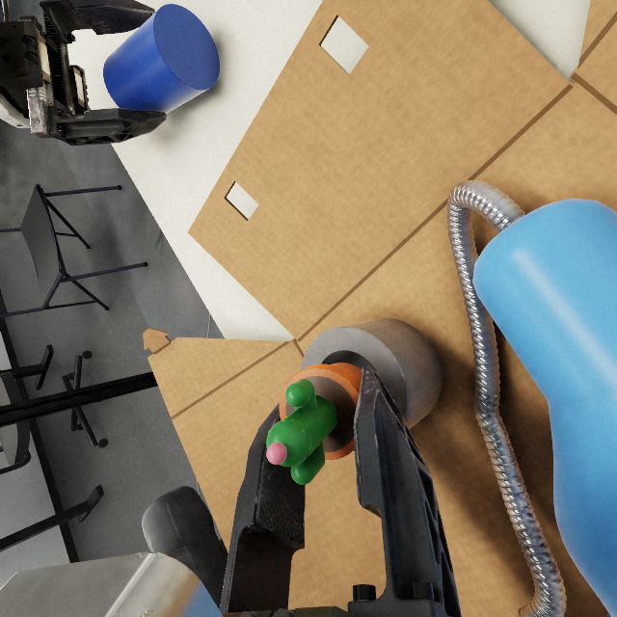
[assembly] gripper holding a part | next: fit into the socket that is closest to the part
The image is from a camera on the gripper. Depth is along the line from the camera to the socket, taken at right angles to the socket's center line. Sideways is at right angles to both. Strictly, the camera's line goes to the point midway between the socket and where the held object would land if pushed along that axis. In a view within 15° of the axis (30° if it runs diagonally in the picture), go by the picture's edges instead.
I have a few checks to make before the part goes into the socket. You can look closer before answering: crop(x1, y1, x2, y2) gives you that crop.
crop(120, 260, 470, 610)
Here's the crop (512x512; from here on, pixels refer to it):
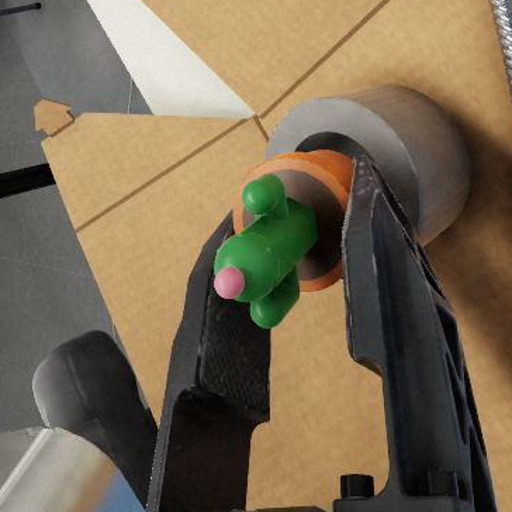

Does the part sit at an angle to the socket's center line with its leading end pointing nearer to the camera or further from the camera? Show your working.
Leading end at (327, 193)
50 mm back along its center line: (257, 257)
If it were straight, that would be at (208, 249)
The difference has a component of 36.0 px nearer to the camera
At about 2.93 px/mm, that's 36.0 / 2.93 = 12.3 mm
Its back end leans asin(12.3 / 50) = 14° that way, so its leading end points further from the camera
Final answer: further

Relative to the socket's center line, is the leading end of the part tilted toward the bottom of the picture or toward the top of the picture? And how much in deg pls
7 degrees up
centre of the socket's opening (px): (333, 189)
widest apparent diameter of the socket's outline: 120 px
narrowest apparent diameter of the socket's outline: 93 px
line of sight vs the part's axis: 25 degrees
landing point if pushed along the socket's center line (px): (335, 189)
